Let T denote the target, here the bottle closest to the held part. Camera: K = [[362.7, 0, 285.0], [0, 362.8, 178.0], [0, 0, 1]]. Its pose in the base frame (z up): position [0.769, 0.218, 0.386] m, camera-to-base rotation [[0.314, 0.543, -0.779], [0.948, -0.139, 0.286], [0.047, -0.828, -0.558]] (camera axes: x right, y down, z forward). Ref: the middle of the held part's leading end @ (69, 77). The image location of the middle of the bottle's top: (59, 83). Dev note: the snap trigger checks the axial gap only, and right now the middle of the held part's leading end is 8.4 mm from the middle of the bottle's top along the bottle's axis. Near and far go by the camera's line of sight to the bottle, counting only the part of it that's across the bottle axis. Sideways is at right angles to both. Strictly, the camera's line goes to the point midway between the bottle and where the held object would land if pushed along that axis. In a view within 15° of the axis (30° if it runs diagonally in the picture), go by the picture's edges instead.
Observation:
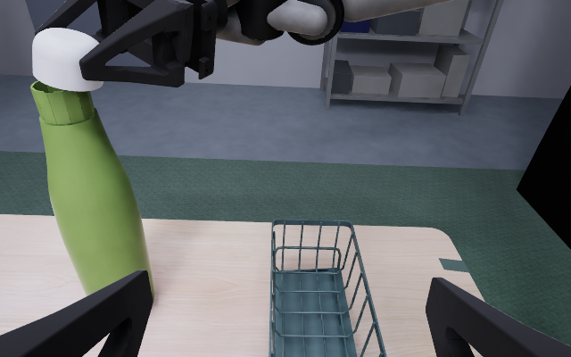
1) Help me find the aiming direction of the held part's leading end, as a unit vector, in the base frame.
[-0.06, -0.28, -0.96]

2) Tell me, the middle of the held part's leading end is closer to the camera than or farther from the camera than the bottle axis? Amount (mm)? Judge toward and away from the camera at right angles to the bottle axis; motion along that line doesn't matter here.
Hard to tell from this view: somewhere between 21.0 mm closer and 10.0 mm closer. I'd look again from closer, or from another side.

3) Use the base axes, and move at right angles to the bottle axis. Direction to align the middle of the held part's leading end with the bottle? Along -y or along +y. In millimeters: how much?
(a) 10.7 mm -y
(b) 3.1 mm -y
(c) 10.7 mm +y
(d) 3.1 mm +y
a

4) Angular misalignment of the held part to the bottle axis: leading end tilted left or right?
Left

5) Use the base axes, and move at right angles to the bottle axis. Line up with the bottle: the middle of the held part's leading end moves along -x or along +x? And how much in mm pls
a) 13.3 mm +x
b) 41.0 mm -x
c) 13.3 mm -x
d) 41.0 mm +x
c

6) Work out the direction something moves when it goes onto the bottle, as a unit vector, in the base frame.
[0.00, 0.00, -1.00]

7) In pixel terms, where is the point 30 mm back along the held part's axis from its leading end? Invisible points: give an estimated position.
(70, 35)

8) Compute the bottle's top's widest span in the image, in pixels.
57 px

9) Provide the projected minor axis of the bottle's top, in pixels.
16 px

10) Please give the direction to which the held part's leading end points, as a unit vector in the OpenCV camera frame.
[-0.33, 0.80, 0.50]

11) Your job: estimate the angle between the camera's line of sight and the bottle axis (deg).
72°

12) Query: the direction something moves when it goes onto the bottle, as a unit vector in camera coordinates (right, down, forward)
[-0.05, 0.83, 0.56]

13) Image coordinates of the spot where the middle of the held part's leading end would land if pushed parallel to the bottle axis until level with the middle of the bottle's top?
(72, 88)

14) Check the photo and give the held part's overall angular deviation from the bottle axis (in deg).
17°
